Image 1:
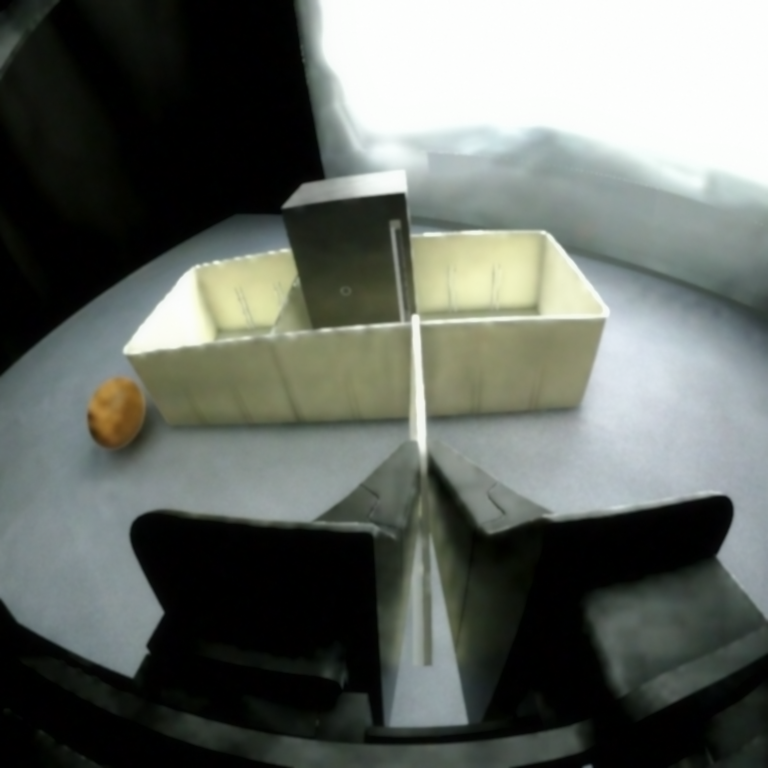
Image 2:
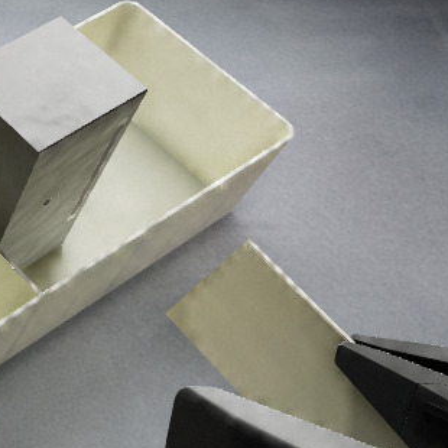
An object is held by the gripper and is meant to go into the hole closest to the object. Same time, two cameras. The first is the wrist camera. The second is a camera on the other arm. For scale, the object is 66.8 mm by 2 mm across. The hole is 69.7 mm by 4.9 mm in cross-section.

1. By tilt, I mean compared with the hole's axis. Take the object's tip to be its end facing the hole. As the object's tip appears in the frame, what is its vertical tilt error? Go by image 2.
Tip tilted up
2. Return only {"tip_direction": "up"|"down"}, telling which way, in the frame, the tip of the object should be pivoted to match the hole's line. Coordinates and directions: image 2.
{"tip_direction": "down"}
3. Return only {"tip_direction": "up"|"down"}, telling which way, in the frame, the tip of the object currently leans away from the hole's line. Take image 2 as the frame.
{"tip_direction": "up"}
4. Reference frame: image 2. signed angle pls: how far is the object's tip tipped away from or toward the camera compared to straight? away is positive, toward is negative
-4°
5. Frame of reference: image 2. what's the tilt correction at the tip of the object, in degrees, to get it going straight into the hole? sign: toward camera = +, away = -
-4°
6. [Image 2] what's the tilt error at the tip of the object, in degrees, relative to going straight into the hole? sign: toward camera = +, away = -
+4°
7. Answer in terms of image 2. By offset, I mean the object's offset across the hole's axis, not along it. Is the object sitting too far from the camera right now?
Yes
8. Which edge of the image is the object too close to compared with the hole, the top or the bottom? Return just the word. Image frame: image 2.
bottom
